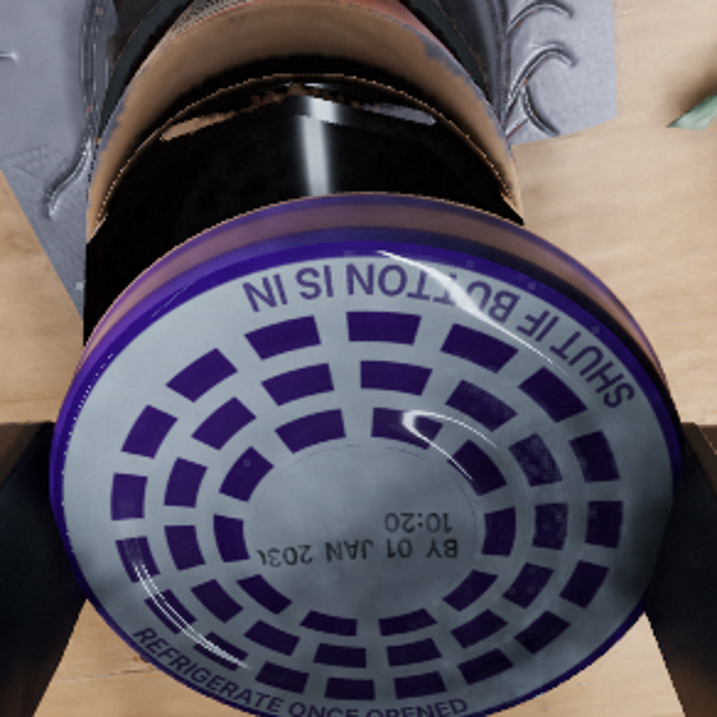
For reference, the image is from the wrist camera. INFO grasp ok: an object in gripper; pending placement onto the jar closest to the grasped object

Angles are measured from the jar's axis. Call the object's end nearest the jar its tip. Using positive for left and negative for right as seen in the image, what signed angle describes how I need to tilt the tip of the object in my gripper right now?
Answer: 5°

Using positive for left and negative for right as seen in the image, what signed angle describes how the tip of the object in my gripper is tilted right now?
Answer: -5°

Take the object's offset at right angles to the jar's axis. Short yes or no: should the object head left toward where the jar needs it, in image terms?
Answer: Yes

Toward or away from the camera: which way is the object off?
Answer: Away from the camera

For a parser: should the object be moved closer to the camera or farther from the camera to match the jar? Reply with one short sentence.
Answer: It should be moved closer to the camera.

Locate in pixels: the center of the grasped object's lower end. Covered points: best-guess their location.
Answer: [364, 496]

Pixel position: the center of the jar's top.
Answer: [313, 347]

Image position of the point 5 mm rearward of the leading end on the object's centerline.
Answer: [363, 524]

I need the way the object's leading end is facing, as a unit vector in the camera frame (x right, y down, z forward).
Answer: [0.04, -0.60, 0.80]

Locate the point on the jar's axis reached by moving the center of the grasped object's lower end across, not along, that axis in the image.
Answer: [319, 450]

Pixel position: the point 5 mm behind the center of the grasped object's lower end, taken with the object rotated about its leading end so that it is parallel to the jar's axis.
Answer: [367, 525]

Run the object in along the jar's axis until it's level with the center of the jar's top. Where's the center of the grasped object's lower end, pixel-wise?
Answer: [350, 389]
